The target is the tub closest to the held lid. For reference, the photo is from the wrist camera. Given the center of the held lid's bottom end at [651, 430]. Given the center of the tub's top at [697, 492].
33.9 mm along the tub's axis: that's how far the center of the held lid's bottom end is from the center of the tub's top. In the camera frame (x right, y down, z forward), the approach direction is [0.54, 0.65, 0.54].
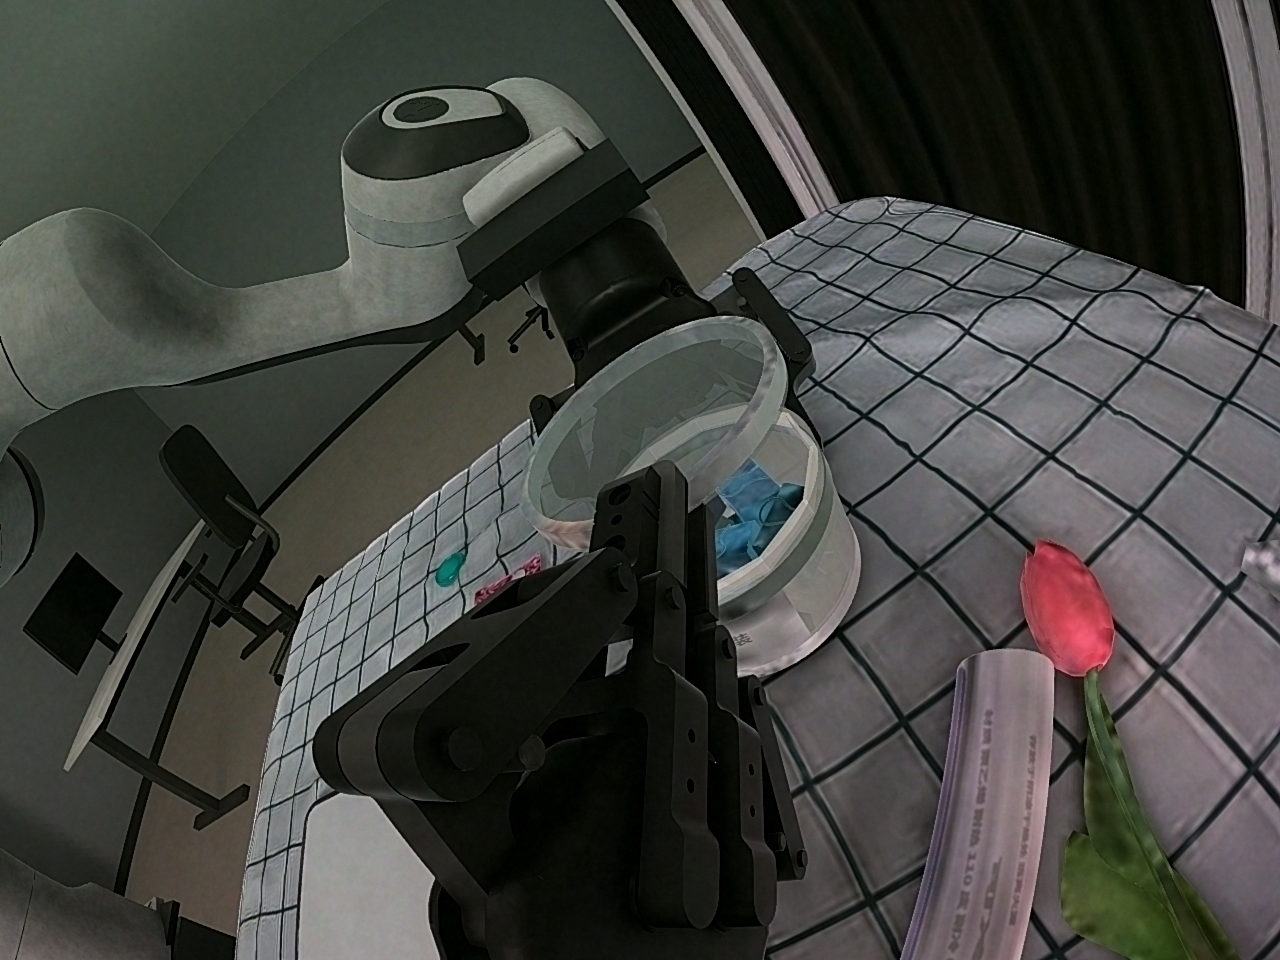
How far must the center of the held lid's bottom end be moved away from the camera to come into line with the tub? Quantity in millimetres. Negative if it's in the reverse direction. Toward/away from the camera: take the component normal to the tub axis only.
1

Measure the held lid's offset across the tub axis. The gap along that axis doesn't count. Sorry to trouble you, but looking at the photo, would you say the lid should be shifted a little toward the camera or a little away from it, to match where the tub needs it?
away

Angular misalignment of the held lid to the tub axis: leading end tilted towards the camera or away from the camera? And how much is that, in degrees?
Towards, 1°

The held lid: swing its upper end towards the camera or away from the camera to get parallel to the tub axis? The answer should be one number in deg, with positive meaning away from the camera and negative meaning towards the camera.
-1

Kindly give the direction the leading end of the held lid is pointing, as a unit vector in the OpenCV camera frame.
[0.54, 0.65, 0.53]

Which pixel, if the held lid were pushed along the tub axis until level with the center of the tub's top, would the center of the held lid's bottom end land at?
[698, 493]
